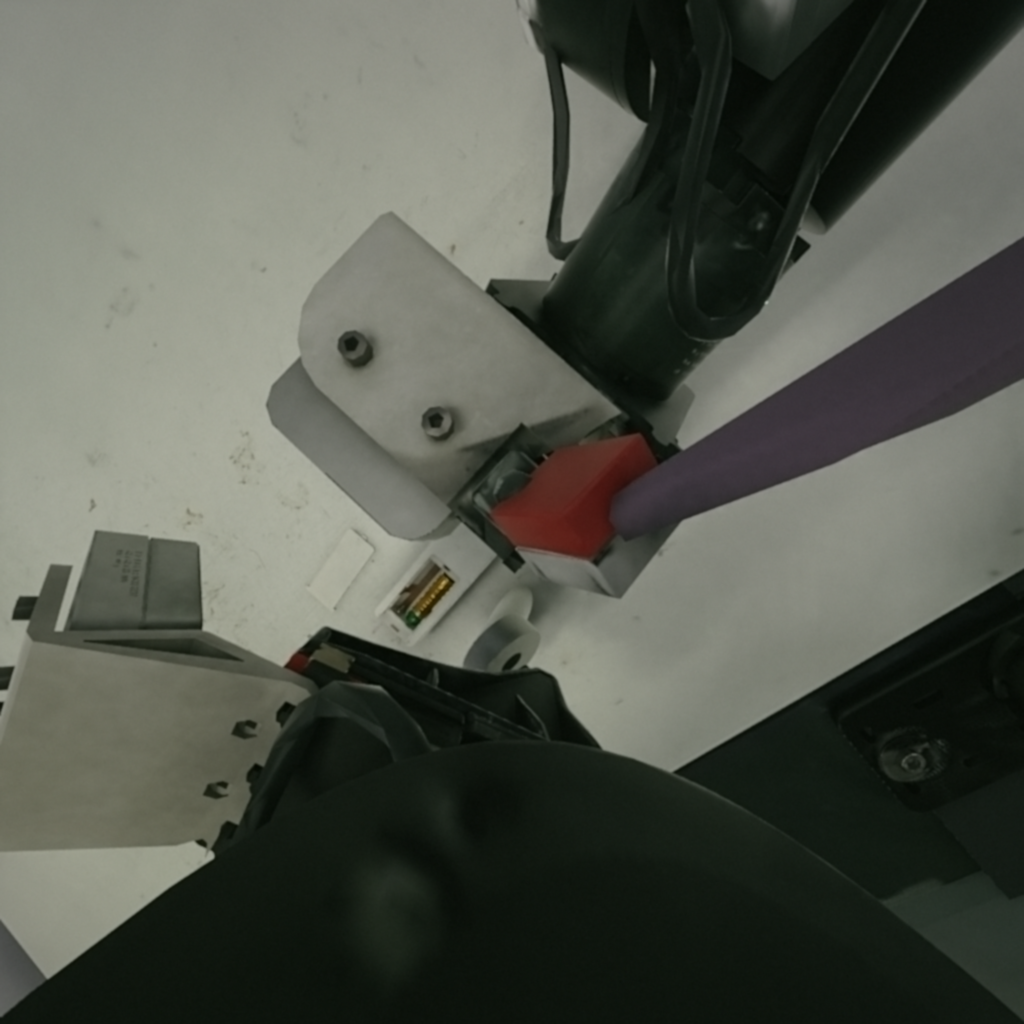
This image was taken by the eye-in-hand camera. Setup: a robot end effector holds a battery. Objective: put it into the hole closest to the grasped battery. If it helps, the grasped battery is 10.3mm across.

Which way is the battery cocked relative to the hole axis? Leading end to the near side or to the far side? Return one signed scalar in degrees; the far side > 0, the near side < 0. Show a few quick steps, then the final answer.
Leading end at (518, 670)
10 mm back along its center line: (531, 684)
If it were straight, that would be at (531, 684)
The difference has a component of 0.1 px to the far side
At about 0.59 px/mm, that's 0.1 / 0.59 = 0.2 mm
Its tail end leans asin(0.2 / 10) = 1° that way, so its leading end points to the near side
So: -1

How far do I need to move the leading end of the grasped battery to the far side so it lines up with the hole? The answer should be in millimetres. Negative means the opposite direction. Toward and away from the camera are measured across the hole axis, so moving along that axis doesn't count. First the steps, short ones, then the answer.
Leading end at (518, 670), hole at (511, 663)
Gap along the axis ≈ 8.4 mm
Pushed straight in, it lands at (507, 658)
Its miss has a component of 6.0 px to the near side
Scale that way ≈ 0.67 px/mm
Offset = 6.0 / 0.67 = 9.0 mm
So: 9.0

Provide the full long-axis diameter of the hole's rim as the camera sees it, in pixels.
27 px

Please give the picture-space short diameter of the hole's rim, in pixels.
9 px

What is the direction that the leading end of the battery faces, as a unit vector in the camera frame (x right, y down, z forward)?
[-0.66, -0.52, 0.54]
